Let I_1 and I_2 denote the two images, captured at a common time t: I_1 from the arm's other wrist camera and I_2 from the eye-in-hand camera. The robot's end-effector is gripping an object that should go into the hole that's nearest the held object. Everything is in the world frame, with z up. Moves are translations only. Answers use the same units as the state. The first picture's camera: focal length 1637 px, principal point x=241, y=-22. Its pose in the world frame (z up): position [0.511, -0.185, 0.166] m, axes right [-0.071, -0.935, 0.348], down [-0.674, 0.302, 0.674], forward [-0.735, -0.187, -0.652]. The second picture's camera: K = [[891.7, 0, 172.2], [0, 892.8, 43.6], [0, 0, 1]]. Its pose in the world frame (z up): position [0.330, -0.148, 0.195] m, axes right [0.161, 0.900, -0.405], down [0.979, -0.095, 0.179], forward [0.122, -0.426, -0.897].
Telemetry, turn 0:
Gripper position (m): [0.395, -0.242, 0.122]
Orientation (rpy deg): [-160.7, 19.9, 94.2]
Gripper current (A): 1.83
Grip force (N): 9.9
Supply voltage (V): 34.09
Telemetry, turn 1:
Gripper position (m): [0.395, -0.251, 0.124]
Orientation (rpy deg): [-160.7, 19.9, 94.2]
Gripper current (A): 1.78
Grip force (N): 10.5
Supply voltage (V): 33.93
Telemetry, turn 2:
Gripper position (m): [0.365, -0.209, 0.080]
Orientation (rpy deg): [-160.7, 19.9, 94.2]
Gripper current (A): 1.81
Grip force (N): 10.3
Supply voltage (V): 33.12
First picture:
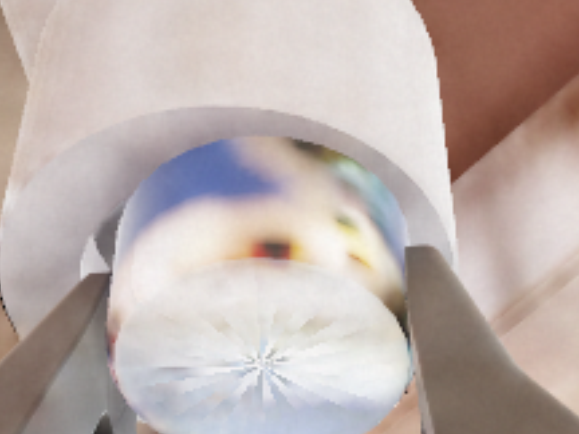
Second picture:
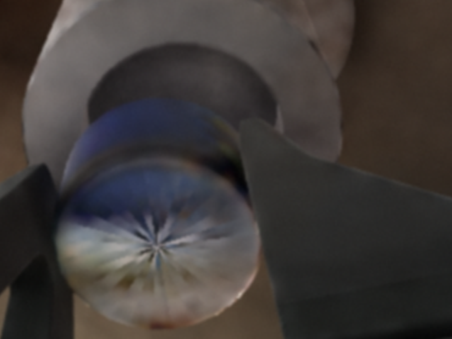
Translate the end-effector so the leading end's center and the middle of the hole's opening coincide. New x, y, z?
[0.358, -0.205, 0.078]
